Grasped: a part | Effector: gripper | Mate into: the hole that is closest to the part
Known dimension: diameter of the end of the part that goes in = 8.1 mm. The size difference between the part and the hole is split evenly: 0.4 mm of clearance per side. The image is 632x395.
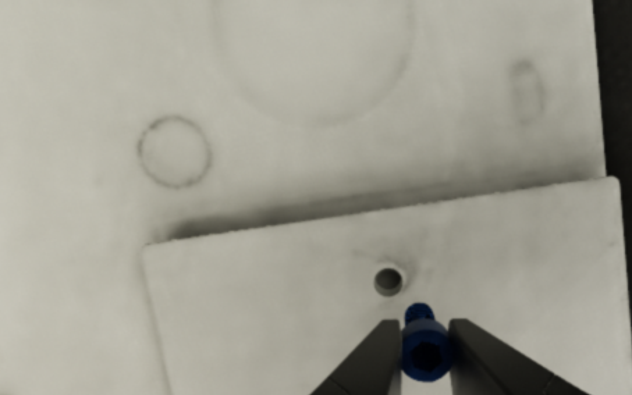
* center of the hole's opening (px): [388, 282]
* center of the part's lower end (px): [418, 315]
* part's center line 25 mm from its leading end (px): [425, 351]
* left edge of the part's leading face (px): [404, 315]
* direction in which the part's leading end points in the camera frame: [-0.02, -0.24, 0.97]
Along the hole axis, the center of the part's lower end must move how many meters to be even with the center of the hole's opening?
Unclear from nearly end-on: about 0.0080 to 0.0240 m. A look from the side would settle it.
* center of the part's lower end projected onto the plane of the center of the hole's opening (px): [415, 303]
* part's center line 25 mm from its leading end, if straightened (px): [426, 340]
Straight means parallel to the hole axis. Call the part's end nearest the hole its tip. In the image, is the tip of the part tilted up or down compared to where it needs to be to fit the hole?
up
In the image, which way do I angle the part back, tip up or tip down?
Tip down
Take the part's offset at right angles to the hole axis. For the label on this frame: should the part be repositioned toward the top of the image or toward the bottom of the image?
Top
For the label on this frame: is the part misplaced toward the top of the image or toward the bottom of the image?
Bottom
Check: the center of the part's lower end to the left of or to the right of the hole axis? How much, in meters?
right, 0.0085 m
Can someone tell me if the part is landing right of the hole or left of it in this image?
It's landing right of it.
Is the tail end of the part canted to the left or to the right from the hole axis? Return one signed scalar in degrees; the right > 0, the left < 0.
0
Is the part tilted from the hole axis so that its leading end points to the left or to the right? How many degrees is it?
0°
